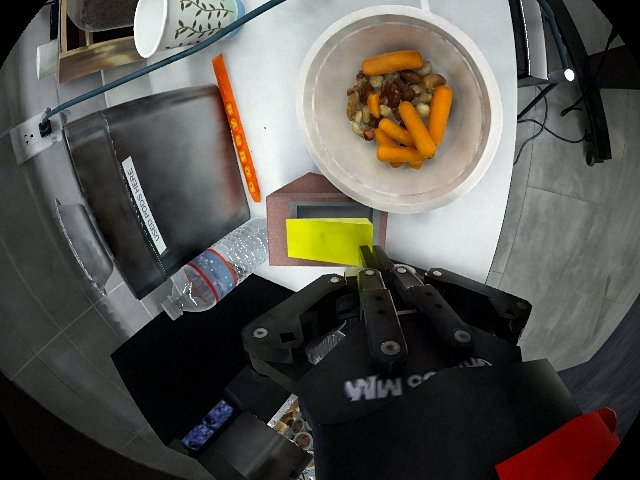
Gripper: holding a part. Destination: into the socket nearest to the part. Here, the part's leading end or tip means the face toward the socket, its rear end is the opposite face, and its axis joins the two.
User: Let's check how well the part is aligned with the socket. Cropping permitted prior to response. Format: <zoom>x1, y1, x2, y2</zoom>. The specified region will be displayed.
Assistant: <zoom>240, 150, 400, 310</zoom>
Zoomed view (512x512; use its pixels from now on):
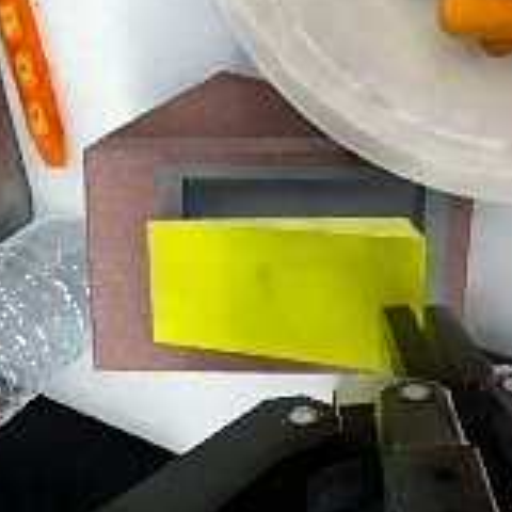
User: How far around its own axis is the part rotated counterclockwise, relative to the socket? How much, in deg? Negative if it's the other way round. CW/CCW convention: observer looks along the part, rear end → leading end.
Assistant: 1.6
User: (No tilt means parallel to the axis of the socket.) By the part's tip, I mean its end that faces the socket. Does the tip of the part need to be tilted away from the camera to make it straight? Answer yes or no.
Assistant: no
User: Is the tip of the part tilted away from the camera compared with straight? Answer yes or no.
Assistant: yes
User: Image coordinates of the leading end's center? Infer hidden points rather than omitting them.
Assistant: (277, 280)
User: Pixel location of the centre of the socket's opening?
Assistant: (304, 243)
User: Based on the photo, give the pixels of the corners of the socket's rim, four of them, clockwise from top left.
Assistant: (182, 177), (427, 181), (418, 305), (184, 303)
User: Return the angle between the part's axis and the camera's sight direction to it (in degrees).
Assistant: 13.9
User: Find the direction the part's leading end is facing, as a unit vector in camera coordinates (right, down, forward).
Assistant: [0.00, -0.25, 0.97]
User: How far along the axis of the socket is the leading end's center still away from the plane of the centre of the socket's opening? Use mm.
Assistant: Hard to tell at this size: roughly 24 to 47 mm. A closer look would help.
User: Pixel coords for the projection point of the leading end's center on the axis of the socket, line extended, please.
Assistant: (312, 277)
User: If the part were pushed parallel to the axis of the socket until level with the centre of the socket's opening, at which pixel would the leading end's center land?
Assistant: (274, 245)
